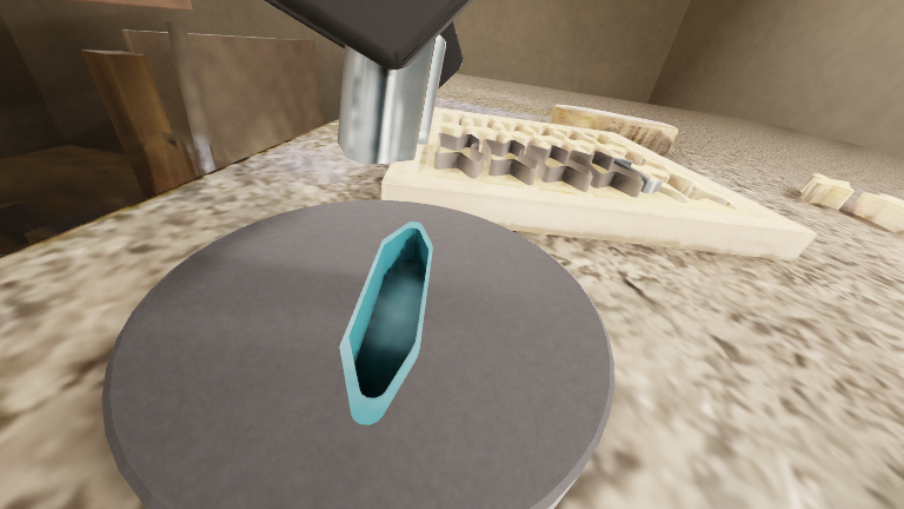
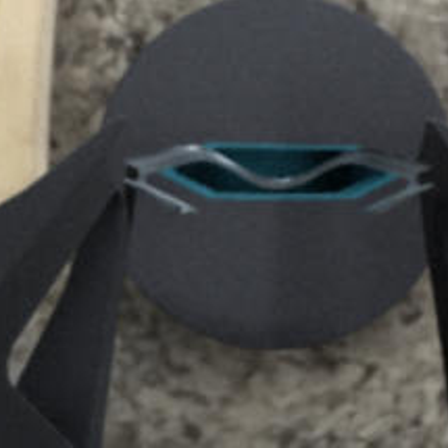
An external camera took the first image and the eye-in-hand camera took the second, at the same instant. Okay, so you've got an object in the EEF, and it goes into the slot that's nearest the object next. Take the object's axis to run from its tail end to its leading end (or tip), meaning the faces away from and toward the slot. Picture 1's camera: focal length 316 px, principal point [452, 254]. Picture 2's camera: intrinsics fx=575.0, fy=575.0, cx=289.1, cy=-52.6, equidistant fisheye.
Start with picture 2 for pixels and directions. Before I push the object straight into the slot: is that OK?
Not yet. Tilt the object's tail end 9 deg right and 5 deg down in the image, pivoting on its leading end. Move the object 7.9 mm right and 3.0 mm up in the image. Then slide it straight in.
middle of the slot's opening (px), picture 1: [396, 285]
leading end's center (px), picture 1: [393, 143]
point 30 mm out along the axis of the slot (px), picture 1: [402, 169]
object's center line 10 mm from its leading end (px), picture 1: [401, 93]
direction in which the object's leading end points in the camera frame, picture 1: [-0.22, 0.89, 0.39]
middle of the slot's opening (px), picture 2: [285, 172]
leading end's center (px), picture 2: [277, 187]
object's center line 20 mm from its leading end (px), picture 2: [278, 182]
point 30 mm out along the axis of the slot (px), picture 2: [309, 174]
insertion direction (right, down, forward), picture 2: [-0.19, 0.36, 0.91]
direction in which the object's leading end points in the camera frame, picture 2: [-0.03, 0.45, 0.89]
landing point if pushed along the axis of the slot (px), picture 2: [256, 182]
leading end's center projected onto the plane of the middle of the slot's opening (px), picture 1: [390, 265]
